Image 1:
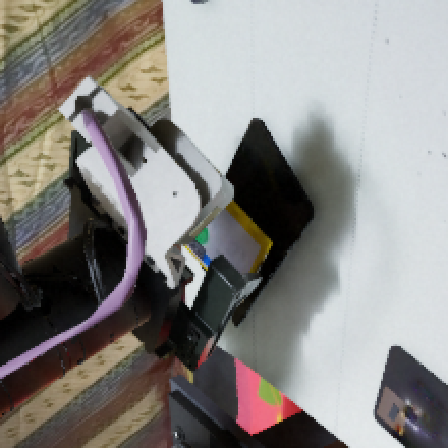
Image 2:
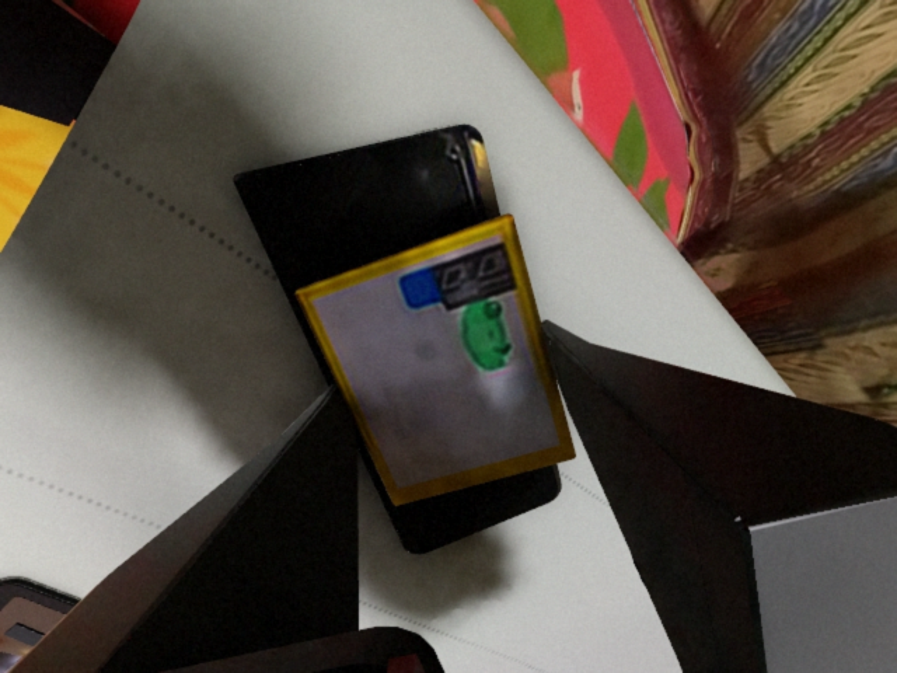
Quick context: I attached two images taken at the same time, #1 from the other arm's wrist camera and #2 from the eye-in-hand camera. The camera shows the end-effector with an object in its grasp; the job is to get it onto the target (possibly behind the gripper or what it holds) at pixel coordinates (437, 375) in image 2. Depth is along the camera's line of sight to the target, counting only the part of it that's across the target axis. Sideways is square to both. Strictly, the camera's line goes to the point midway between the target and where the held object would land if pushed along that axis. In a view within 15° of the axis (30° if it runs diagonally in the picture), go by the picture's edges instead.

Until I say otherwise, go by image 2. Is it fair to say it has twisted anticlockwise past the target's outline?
Yes
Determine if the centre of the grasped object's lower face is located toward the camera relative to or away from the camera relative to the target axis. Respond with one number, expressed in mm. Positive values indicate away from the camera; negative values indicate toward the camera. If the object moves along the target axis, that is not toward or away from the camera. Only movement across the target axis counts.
-4.9
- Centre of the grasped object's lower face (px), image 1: (224, 239)
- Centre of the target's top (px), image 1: (243, 234)
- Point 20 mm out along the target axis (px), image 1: (219, 240)
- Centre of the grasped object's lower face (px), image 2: (445, 374)
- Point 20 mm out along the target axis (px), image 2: (448, 401)
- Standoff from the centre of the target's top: 12.6 mm
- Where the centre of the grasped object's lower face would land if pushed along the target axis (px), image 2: (438, 360)
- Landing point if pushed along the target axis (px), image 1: (239, 235)
